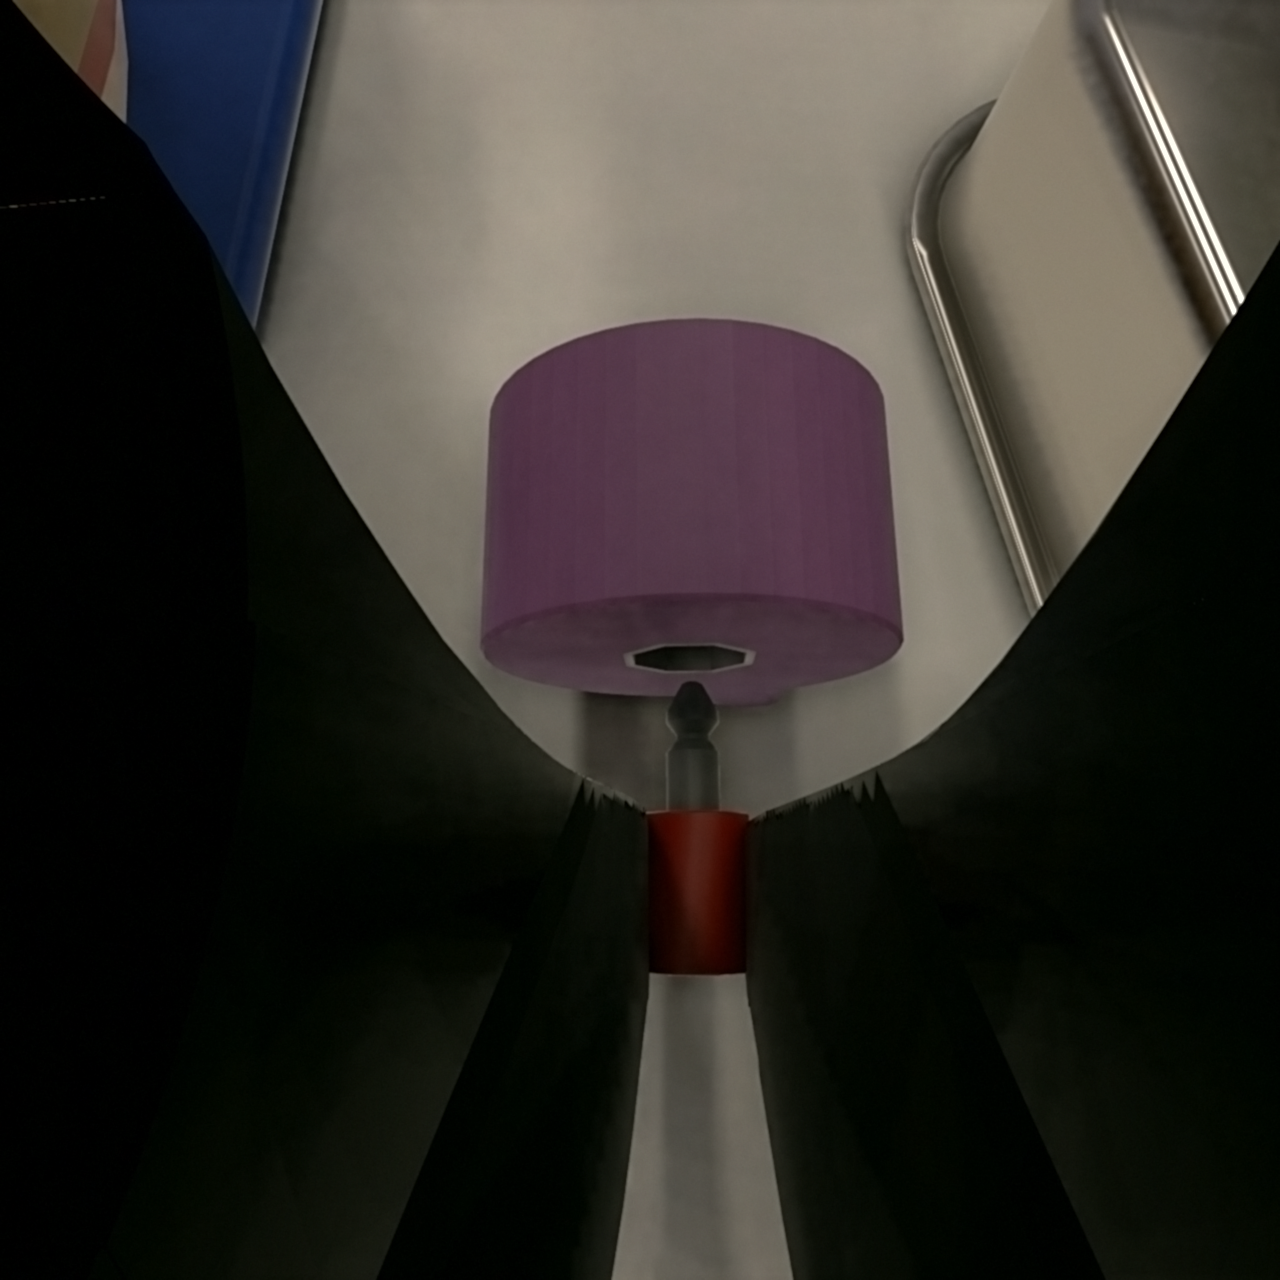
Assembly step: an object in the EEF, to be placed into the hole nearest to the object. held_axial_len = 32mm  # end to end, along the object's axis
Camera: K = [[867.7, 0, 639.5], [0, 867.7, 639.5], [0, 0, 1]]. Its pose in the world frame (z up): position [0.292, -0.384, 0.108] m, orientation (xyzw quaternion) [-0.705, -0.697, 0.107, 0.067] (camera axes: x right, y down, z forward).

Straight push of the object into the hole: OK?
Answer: Not yet. Move the object 4.3 mm closer to the camera. Then guide it straight in.
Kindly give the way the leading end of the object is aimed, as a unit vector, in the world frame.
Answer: [-1.00, 0.01, -0.02]
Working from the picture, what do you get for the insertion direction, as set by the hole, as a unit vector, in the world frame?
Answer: [-1.00, 0.00, 0.00]
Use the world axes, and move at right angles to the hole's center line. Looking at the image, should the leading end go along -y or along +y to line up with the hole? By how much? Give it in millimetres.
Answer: 0.2 mm -y
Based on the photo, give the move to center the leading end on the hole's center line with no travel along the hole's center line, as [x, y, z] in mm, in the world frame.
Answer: [0.0, -0.2, 4.3]
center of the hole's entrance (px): (689, 659)
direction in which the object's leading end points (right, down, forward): [0.00, -0.96, 0.27]
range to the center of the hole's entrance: 9.8 cm
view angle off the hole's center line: 77°
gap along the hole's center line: 1.8 mm
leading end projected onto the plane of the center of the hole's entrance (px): (691, 667)
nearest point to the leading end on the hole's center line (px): (689, 675)
